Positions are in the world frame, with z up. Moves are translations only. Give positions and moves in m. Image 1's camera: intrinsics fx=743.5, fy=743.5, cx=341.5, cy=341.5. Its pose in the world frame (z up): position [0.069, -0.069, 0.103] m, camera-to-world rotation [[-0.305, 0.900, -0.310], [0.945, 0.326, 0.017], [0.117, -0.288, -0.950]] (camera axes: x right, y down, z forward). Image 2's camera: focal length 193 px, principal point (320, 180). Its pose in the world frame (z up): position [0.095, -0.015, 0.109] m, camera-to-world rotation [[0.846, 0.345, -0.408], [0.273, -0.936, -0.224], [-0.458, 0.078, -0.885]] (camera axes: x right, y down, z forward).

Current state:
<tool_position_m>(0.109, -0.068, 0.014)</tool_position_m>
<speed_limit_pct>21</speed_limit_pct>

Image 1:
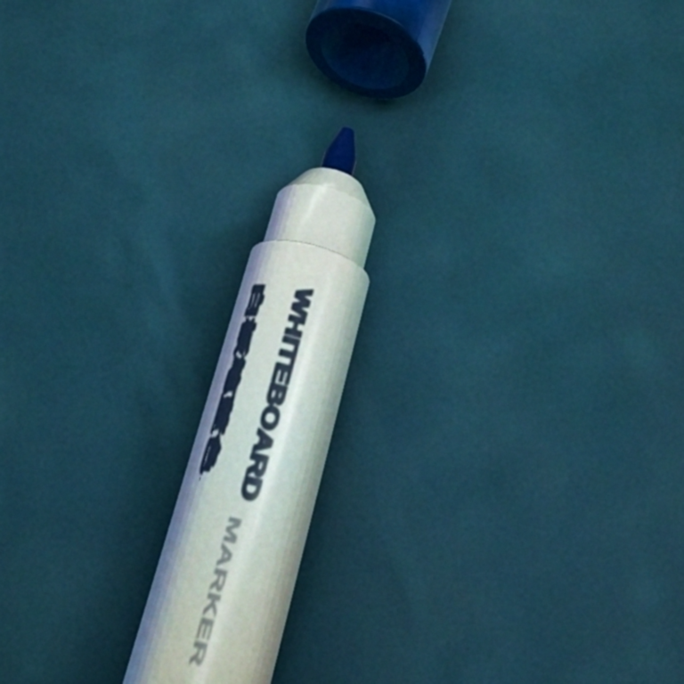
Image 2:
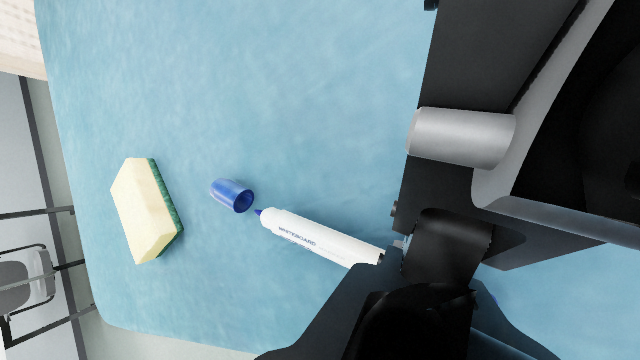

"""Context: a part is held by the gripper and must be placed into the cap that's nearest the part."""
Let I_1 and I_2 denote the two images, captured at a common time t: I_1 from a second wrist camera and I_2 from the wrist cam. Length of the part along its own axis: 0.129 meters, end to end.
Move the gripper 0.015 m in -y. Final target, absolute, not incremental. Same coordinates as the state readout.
(0.109, -0.083, 0.014)
